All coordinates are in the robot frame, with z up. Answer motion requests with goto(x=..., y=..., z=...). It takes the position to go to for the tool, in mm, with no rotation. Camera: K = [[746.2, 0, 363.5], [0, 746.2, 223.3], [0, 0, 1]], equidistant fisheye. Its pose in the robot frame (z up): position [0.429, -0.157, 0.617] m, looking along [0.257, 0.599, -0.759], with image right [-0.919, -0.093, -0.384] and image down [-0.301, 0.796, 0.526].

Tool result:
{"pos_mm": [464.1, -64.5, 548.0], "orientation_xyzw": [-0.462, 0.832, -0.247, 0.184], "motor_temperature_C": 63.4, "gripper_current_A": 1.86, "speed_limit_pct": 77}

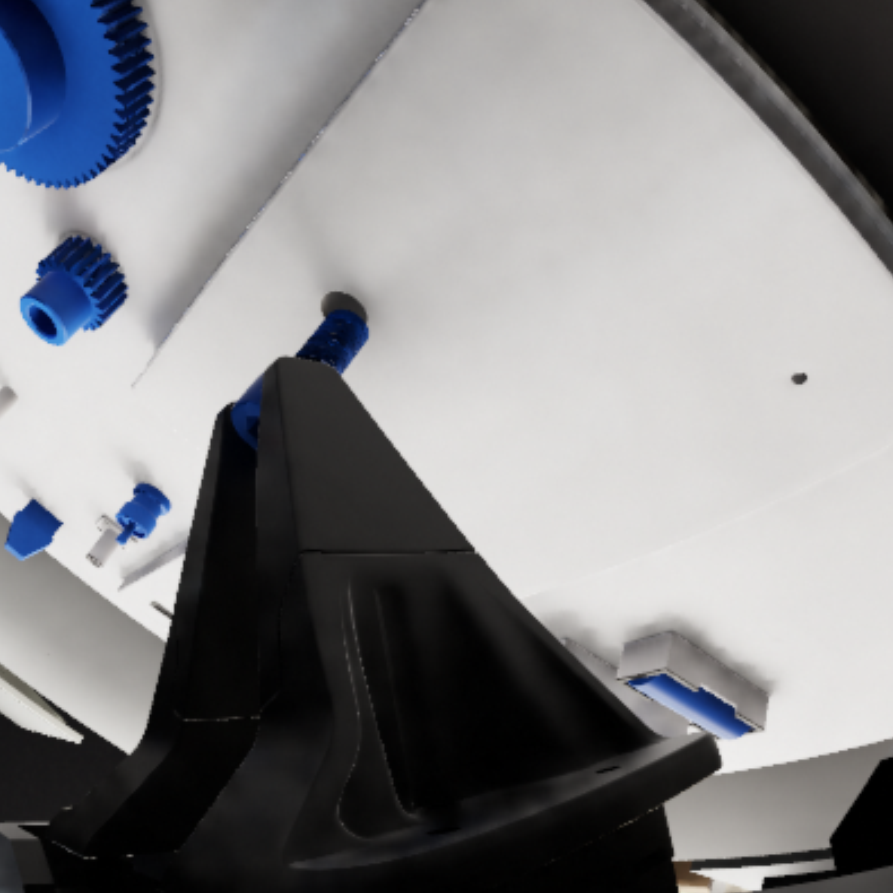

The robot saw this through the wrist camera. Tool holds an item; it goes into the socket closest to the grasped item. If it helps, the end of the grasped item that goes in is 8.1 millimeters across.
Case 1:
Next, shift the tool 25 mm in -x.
goto(x=439.1, y=-64.5, z=548.0)

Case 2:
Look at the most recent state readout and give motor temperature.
63.4 C

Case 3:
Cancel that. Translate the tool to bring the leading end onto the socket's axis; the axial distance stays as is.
goto(x=466.1, y=-65.3, z=548.0)
